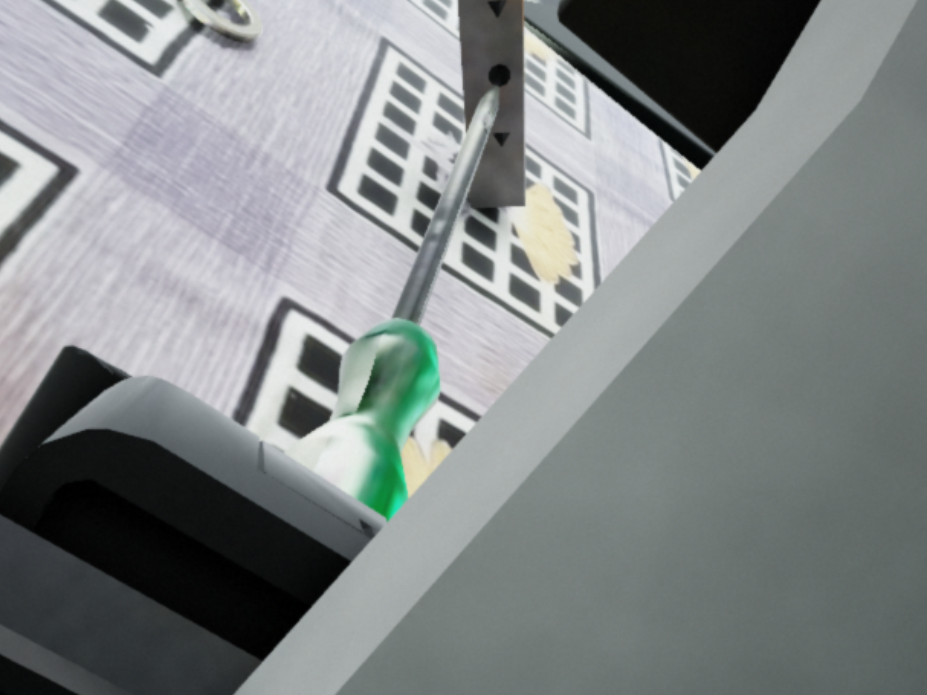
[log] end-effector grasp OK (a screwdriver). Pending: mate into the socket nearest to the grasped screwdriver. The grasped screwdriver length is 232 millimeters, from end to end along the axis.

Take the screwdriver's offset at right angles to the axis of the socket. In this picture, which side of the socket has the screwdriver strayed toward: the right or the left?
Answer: It has strayed toward the left.
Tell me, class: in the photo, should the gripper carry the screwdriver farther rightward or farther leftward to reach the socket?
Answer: It should carry it farther rightward.
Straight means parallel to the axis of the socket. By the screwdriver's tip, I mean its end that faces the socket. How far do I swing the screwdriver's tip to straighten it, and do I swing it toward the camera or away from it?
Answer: 2°, toward the camera
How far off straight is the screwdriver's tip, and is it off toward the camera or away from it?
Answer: 2°, away from the camera
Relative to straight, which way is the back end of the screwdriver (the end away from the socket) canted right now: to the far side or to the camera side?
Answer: Camera side
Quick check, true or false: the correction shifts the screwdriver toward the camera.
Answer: True
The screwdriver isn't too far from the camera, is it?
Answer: Yes, it is.
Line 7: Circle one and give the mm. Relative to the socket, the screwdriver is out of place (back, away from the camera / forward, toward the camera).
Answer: Back, away from the camera, 3 mm
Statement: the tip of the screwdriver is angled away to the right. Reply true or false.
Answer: true
